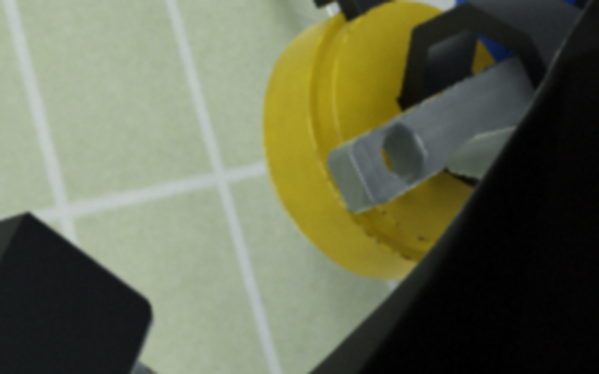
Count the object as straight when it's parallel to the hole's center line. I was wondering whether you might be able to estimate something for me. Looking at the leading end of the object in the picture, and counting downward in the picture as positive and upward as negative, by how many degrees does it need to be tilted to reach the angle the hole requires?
+6°
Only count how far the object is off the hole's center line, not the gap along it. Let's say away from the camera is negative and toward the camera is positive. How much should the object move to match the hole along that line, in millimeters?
-2.0 mm
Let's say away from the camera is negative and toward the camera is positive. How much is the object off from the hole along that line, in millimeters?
+2.0 mm
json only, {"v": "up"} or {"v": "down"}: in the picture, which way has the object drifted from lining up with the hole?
{"v": "down"}
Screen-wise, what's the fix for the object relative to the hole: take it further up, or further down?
Take it further up on the screen.
